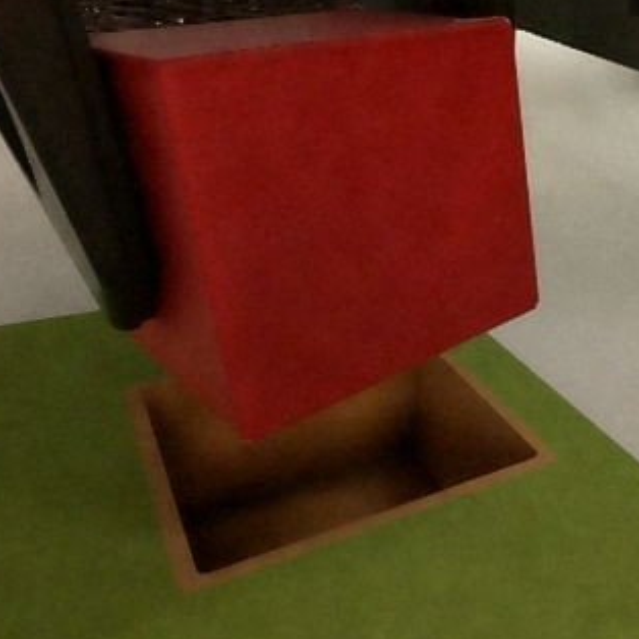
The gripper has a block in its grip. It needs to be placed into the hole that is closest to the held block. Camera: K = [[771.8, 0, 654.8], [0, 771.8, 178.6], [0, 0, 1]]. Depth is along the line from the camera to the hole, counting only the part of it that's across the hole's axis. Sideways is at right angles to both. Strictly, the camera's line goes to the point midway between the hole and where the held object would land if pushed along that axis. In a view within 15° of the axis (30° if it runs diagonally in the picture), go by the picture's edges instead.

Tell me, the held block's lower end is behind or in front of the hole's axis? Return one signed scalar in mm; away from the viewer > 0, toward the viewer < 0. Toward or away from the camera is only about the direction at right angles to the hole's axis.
0.2
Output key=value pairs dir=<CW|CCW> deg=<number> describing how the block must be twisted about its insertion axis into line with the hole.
dir=CW deg=10
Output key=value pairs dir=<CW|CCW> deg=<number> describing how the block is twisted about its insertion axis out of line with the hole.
dir=CCW deg=10
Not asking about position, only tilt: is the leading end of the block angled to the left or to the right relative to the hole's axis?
Right
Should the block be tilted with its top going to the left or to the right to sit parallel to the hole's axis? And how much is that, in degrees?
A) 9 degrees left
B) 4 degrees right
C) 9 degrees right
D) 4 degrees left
C
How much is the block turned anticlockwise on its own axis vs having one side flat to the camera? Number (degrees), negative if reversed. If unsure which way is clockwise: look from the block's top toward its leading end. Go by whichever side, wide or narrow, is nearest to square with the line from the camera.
23
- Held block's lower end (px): (334, 320)
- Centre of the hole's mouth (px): (335, 421)
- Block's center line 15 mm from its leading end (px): (307, 175)
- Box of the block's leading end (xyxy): [120, 243, 543, 451]
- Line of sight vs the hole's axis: 58 degrees
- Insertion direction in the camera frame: [-0.10, 0.96, 0.25]
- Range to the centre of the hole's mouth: 8.9 cm
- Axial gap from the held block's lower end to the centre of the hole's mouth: 11.1 mm
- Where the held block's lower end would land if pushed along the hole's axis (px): (333, 420)
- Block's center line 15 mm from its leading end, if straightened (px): (334, 174)
